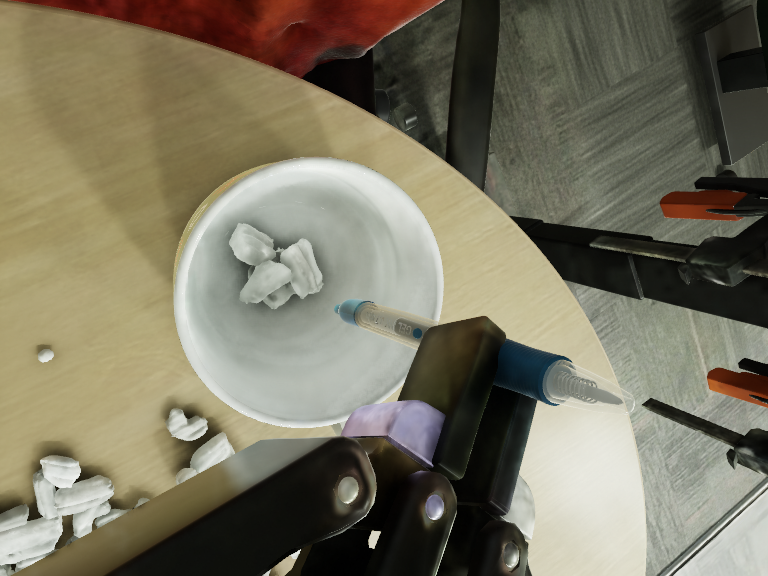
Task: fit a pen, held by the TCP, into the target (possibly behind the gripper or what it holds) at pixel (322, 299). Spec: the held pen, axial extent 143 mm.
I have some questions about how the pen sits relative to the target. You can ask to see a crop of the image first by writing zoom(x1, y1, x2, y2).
zoom(130, 80, 560, 510)
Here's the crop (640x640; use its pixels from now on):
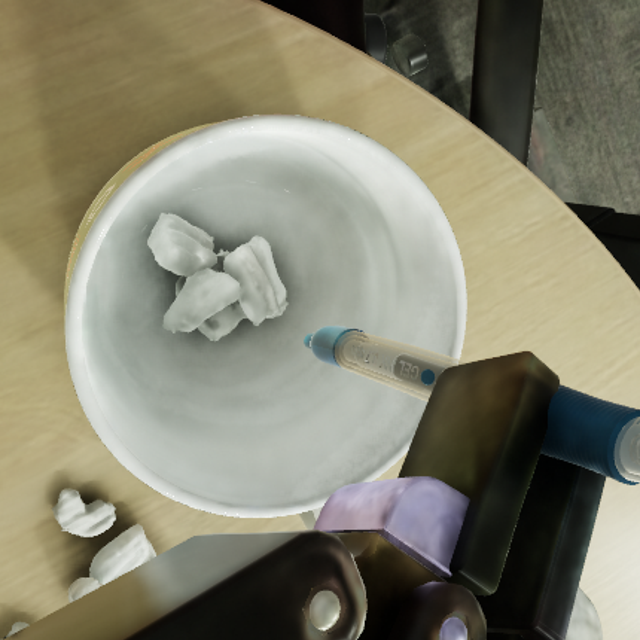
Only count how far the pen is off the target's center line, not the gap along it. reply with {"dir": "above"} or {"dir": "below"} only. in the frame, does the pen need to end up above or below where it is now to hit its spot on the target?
{"dir": "above"}
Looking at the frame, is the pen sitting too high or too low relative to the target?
Too low
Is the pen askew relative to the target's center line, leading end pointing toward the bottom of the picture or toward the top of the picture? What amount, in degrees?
6° down
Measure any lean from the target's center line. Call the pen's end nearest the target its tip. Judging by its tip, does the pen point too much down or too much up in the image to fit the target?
down
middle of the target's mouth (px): (286, 326)
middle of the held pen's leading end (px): (310, 340)
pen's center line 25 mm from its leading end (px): (345, 352)
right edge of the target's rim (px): (459, 311)
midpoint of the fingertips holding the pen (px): (529, 398)
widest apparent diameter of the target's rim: 391 px
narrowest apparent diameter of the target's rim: 366 px
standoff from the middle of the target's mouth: 14 mm
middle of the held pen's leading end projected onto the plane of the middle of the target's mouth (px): (296, 329)
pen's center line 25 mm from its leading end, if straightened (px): (340, 363)
